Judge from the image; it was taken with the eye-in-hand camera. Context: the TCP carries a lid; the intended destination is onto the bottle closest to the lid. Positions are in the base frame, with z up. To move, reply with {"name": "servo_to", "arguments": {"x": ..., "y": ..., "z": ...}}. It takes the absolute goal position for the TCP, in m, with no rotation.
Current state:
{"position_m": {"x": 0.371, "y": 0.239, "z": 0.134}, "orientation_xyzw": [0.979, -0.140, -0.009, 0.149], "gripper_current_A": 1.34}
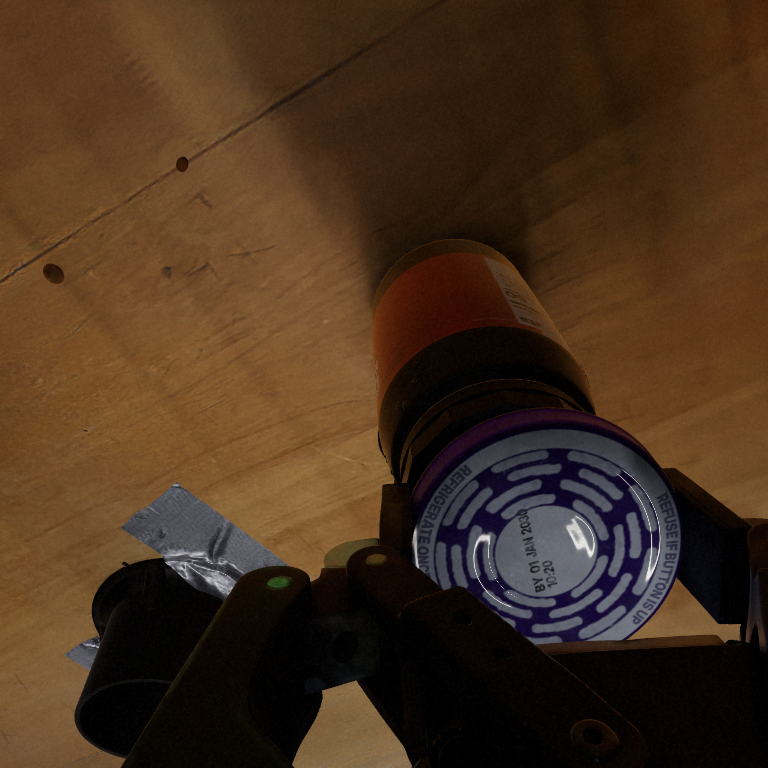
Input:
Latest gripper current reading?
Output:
1.34 A
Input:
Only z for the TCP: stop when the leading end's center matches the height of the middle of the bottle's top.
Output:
{"name": "servo_to", "arguments": {"x": 0.371, "y": 0.239, "z": 0.112}}
